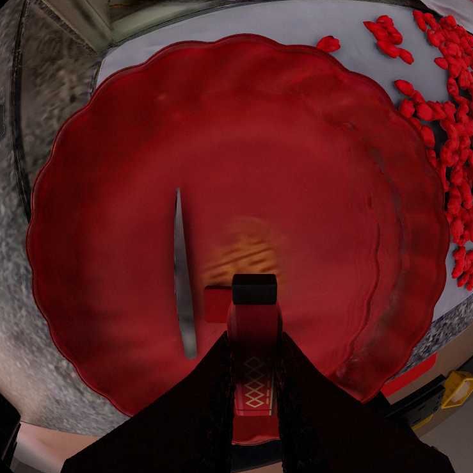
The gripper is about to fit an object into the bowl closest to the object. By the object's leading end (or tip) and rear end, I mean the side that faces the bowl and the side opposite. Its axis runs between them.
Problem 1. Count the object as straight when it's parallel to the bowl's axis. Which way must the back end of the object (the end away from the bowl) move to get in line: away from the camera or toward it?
Toward it
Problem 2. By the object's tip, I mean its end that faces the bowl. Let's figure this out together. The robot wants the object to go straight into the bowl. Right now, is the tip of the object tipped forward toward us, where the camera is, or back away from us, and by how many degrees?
Forward toward us, 6 degrees.
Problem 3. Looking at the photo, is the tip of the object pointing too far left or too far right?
It's pointing too far right.
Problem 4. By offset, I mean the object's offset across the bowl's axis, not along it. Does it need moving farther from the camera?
No.
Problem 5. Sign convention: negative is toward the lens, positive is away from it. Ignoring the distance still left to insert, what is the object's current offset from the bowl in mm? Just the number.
9.3
